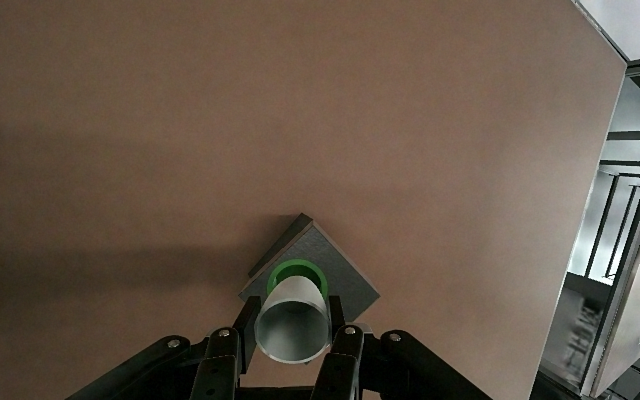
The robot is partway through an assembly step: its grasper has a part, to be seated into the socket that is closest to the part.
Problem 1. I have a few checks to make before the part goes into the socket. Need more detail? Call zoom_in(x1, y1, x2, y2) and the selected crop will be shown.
zoom_in(230, 190, 370, 330)
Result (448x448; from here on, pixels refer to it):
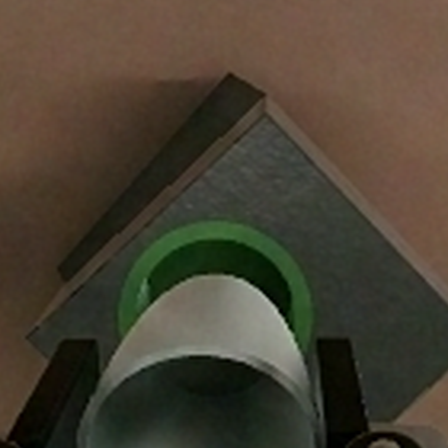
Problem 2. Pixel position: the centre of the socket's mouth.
[215, 317]
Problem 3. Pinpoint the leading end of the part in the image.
[215, 328]
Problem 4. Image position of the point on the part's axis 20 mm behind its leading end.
[208, 391]
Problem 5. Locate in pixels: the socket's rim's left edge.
[136, 304]
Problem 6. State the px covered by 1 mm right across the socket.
3.8
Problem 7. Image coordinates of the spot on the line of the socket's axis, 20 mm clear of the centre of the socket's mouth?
[209, 350]
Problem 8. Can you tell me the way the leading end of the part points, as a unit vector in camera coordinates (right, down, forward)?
[-0.02, -0.24, 0.97]
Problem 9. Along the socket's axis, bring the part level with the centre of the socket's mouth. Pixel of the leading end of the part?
[224, 272]
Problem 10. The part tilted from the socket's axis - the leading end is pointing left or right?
left
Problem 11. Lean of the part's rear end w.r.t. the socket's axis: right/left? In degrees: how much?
2 degrees right
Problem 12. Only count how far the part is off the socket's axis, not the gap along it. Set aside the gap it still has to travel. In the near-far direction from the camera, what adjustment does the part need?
Move it farther from the camera.
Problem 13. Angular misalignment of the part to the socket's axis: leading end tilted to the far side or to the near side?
near side
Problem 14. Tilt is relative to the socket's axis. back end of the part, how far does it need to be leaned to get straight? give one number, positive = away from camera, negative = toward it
-12°
